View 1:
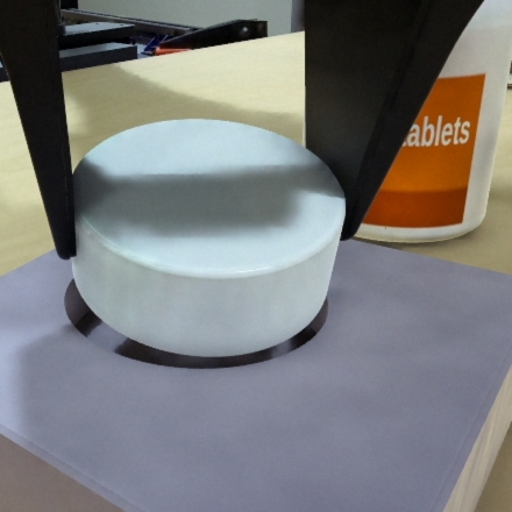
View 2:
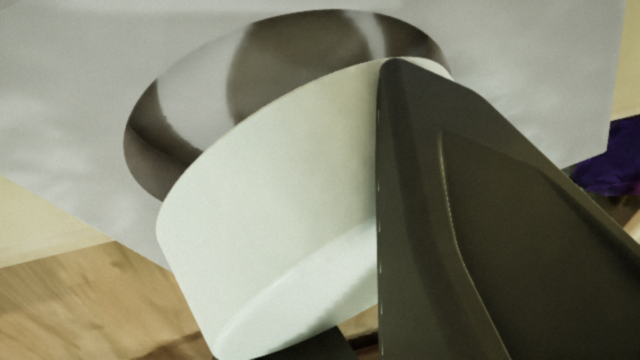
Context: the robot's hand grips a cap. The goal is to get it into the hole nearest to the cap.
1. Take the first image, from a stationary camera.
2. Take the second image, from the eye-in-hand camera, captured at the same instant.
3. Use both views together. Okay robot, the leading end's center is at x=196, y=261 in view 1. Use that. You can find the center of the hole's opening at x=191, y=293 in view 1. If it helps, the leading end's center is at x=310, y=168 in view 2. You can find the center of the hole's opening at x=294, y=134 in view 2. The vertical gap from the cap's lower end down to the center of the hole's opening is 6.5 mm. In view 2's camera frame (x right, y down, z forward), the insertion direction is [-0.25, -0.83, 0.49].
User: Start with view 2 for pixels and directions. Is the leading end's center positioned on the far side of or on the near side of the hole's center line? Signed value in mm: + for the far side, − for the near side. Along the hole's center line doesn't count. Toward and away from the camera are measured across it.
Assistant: -0.5
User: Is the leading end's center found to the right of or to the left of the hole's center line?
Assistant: right
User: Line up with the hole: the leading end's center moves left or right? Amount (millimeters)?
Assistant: 0.7 mm left
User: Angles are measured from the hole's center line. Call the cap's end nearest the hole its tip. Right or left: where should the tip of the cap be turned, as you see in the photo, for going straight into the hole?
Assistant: right
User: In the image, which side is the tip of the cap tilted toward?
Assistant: Left
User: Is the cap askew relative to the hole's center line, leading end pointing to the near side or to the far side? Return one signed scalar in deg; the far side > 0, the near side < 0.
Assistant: -8.5
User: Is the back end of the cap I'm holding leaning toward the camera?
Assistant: No.
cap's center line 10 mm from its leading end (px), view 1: x=199, y=217
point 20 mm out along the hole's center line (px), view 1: x=190, y=190
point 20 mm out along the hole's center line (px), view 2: x=331, y=260
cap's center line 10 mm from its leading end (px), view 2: x=346, y=230
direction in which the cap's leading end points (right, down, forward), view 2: [-0.48, -0.81, 0.35]
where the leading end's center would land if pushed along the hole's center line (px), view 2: x=298, y=130
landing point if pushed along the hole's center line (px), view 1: x=196, y=293
